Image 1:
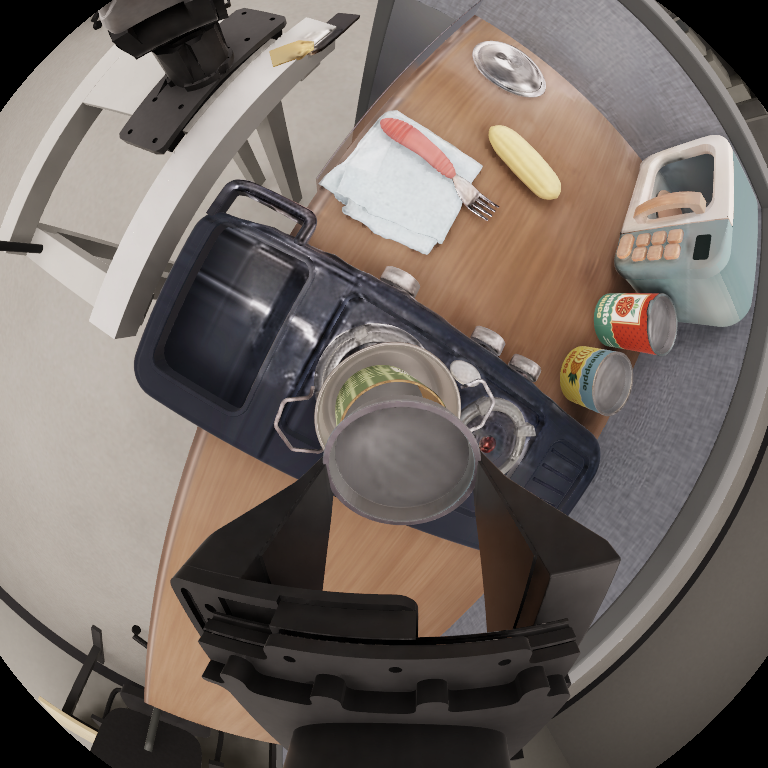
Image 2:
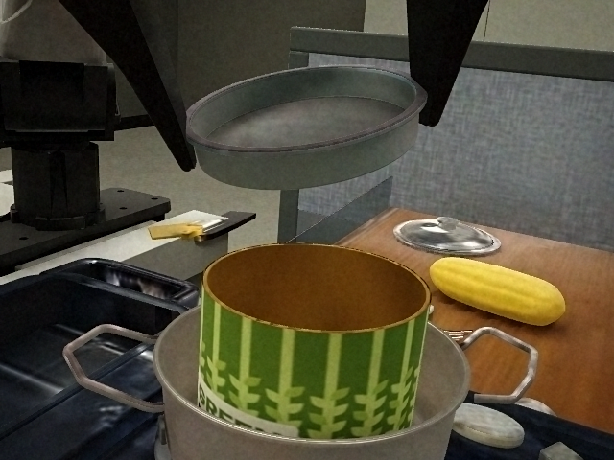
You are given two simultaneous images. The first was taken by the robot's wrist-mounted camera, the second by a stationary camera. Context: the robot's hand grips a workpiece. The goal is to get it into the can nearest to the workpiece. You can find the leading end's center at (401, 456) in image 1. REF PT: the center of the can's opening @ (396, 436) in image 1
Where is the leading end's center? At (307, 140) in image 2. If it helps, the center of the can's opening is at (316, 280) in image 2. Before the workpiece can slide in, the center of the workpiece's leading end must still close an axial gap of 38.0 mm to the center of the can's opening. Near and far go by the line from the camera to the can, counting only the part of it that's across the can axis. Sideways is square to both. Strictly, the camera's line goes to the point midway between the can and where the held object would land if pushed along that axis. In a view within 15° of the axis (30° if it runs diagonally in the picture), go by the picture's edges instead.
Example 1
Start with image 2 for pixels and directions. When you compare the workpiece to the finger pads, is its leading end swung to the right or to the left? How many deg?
0°
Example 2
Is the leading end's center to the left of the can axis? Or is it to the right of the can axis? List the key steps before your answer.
Leading end at (307, 140), can at (316, 280)
Gap along the axis ≈ 38.0 mm
Pushed straight in, it lands at (297, 272)
Its miss has a component of 20.1 px to the left
Scale that way ≈ 3.55 px/mm
Offset = 20.1 / 3.55 = 5.7 mm
So: Left
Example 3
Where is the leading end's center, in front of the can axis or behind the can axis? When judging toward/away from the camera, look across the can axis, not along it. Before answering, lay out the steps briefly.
Image 2: leading end at (307, 140), can at (316, 280)
Image 1: leading end at (401, 456), can at (396, 436)
Let g be the gap along the axis, d the offset away from image 2's camera, and s the offset to the right in image 2
s ≈ -5.7 mm
In image 2 it looks 37.0 mm out along the axis: 0.93 g + 0.38 d + 0.01 s = 37.0
In image 1 it looks 8.8 mm out along the axis: 0.41 g - 0.77 d + 0.49 s = 8.8
Solving: g = 37.8 mm, d = 5.1 mm
So: Behind
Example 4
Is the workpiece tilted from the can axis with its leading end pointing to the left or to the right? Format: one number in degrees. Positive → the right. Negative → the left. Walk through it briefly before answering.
Leading end at (307, 140)
10 mm back along its center line: (302, 104)
If it were straight, that would be at (310, 102)
The difference has a component of 7.5 px to the left
At about 3.83 px/mm, that's 7.5 / 3.83 = 2.0 mm
Its back end leans asin(2.0 / 10) = 12° that way, so its leading end points to the right
So: 12
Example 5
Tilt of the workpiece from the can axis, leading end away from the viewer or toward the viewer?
Away
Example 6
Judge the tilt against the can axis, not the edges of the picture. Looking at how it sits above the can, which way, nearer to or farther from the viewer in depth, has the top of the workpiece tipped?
Toward the viewer
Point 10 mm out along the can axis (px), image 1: (399, 443)
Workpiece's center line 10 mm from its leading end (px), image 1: (401, 471)
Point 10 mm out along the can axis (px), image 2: (319, 246)
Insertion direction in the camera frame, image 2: [-0.07, 0.95, 0.31]
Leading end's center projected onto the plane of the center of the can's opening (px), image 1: (386, 427)
